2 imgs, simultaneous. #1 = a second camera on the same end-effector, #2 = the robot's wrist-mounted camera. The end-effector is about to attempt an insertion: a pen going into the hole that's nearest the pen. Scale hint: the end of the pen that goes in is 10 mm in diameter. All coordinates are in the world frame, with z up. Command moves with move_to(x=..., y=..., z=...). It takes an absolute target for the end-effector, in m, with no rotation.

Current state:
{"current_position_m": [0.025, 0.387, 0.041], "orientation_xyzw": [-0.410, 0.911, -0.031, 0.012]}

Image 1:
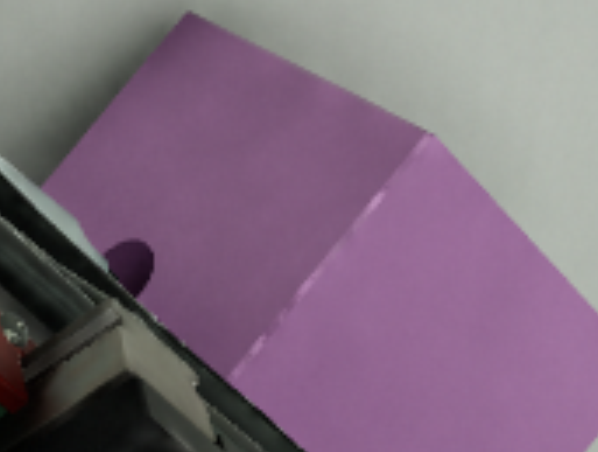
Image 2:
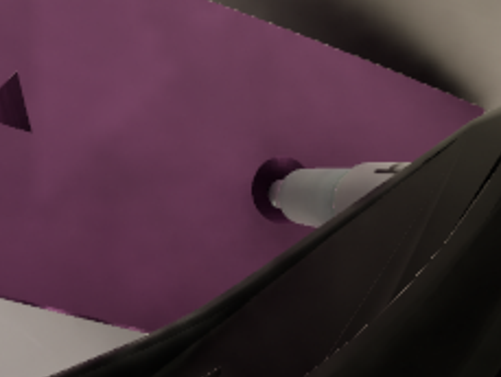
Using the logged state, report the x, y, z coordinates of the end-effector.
[0.025, 0.387, 0.041]
